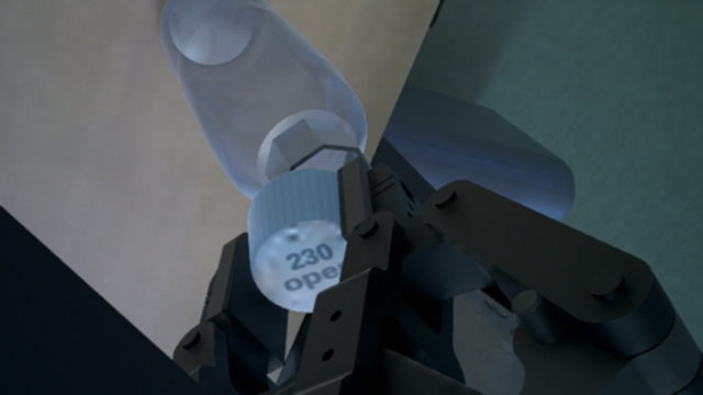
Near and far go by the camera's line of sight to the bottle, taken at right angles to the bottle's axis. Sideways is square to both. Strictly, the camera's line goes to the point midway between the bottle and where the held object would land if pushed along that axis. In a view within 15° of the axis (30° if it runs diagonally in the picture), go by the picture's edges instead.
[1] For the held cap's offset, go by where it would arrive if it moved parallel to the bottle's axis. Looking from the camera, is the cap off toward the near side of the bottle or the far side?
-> Far side

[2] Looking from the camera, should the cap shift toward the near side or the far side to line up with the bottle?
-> Near side

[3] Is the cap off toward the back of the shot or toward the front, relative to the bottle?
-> Toward the back

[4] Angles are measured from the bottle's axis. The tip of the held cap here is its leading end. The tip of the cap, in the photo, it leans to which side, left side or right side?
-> right

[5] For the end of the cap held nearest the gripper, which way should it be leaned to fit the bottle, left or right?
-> right

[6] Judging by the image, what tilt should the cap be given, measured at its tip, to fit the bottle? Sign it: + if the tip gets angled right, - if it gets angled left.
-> -15°

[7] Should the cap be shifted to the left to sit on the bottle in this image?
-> No

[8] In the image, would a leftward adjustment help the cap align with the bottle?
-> No

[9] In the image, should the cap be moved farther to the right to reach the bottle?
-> Yes
